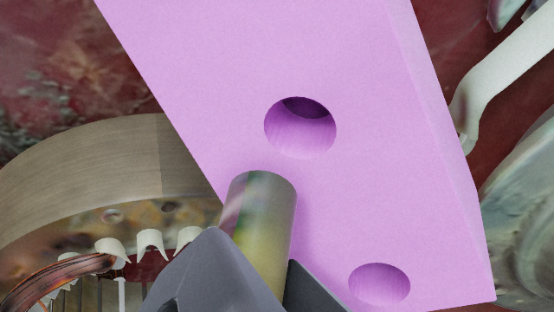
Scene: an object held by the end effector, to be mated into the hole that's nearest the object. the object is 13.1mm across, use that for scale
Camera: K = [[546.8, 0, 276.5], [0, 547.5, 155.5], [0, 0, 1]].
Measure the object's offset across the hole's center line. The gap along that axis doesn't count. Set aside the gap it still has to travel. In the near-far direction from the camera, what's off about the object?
It's too far from the camera.

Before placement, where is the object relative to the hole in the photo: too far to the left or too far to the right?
It's too far to the left.

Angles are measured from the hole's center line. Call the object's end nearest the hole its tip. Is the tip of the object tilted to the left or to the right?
The tip is tilted to the left.

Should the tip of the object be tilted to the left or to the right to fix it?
The tip should be tilted to the right.

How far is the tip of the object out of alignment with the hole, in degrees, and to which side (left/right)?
4.4 degrees, left

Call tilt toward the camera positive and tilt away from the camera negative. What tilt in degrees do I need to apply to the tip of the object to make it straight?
-8.2°

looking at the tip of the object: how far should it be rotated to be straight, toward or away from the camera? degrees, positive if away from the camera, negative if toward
+8.2°

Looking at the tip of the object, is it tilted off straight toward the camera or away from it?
Toward
